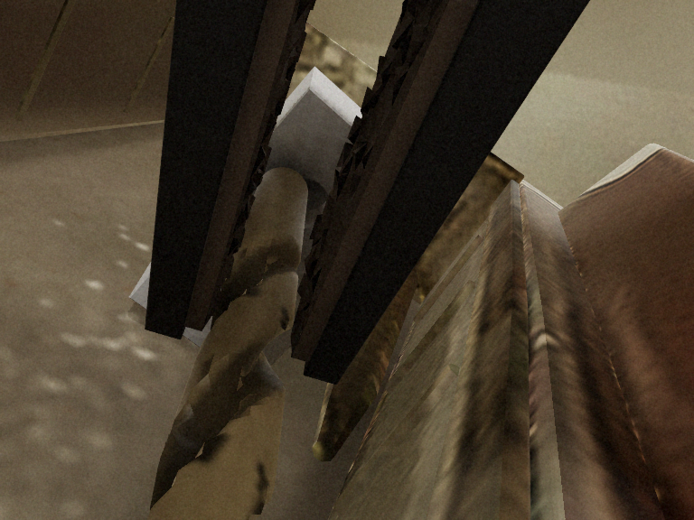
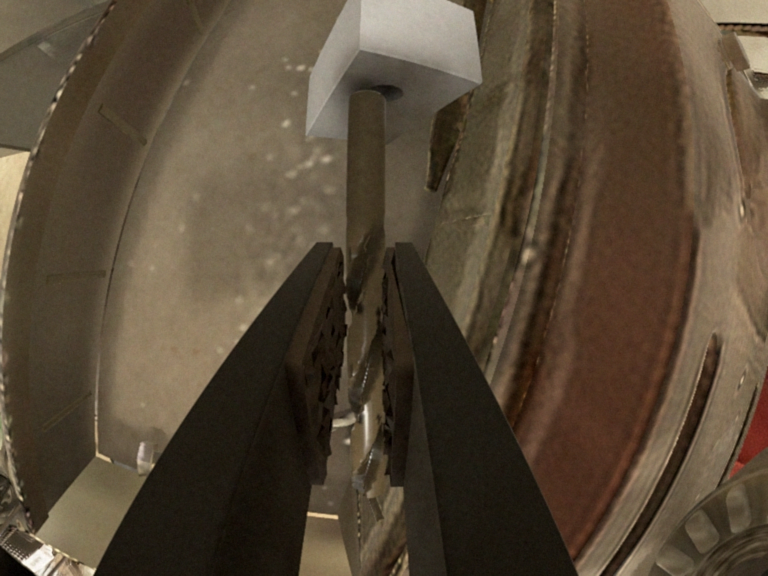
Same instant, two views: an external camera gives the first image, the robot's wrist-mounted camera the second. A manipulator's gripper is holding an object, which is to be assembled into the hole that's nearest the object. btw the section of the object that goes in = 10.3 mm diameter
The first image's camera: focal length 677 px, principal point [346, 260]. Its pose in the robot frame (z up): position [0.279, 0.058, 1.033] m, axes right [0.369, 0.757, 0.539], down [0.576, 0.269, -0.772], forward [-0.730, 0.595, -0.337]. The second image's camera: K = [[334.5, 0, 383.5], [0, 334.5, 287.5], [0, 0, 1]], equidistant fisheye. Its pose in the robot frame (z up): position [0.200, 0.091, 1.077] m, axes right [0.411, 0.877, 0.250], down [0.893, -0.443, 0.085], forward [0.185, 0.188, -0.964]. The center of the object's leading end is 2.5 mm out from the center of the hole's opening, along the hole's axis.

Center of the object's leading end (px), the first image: [282, 190]
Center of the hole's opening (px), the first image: [303, 203]
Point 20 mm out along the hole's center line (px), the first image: [298, 239]
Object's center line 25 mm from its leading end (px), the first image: [272, 234]
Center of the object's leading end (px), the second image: [366, 97]
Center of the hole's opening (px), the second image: [384, 93]
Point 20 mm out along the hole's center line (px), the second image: [384, 156]
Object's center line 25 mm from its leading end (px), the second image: [365, 180]
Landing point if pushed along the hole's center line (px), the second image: [367, 90]
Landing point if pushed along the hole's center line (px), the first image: [283, 187]

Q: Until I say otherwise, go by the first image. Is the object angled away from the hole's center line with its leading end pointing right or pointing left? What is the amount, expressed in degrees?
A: 0°

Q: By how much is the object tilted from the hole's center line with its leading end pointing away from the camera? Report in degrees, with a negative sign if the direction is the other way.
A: 1

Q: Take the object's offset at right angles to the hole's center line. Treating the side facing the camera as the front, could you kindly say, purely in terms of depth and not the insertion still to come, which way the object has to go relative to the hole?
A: Toward the back

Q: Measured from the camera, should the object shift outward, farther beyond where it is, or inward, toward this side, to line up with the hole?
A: Outward
